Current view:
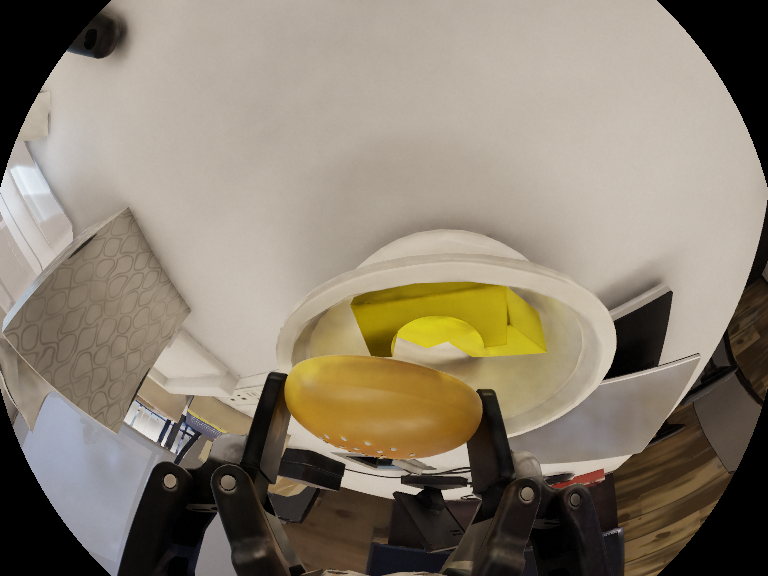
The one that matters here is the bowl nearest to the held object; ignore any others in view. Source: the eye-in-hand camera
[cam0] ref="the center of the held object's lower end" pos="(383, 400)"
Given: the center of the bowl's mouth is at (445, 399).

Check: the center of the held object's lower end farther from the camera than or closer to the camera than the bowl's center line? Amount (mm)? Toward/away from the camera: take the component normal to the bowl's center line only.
18 mm closer
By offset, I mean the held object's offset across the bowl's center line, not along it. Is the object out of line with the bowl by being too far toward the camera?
Yes
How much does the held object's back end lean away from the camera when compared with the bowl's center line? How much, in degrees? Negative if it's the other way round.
4
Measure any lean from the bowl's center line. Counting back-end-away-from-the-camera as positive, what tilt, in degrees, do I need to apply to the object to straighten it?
-4 degrees
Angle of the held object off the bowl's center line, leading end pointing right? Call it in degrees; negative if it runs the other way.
2
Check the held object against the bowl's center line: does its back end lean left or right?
Left
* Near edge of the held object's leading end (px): (371, 353)
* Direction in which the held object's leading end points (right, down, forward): [0.16, -0.72, 0.68]
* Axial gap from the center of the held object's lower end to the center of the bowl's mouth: 11 mm
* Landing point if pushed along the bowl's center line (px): (386, 377)
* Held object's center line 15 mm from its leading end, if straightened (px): (377, 437)
